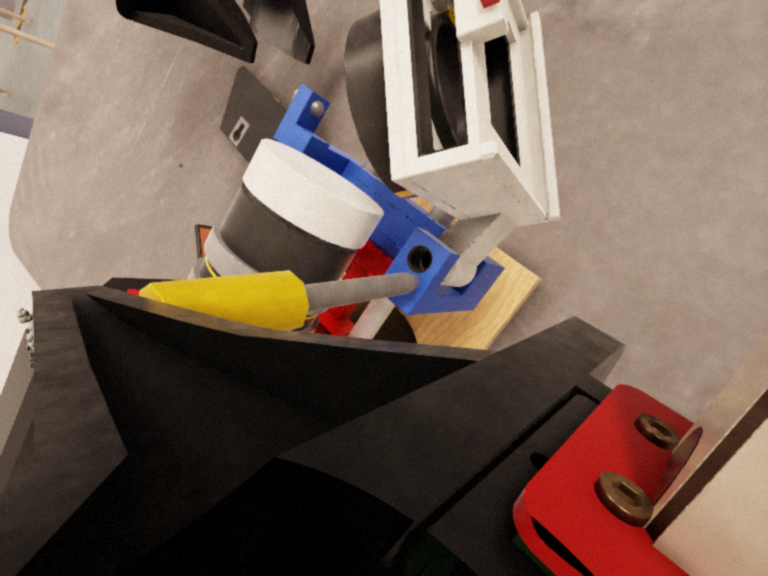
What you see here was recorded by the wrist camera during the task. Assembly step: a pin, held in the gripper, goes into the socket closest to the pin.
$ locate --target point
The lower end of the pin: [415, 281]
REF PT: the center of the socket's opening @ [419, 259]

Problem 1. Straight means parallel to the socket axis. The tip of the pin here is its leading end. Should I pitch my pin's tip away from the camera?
Yes.
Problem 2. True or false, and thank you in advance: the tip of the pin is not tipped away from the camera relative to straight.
True
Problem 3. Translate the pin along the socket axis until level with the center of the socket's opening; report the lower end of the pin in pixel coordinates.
[417, 281]
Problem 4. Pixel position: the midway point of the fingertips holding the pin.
[80, 300]
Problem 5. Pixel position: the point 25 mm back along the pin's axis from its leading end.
[363, 289]
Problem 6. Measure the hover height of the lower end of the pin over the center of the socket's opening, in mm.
2
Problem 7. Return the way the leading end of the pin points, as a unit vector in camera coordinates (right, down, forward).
[0.66, -0.10, 0.75]
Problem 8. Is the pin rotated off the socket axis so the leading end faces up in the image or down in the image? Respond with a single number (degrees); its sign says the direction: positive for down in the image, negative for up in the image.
-8
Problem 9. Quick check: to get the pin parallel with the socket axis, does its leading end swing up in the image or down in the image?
Down
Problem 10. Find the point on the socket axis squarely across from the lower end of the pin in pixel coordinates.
[417, 258]
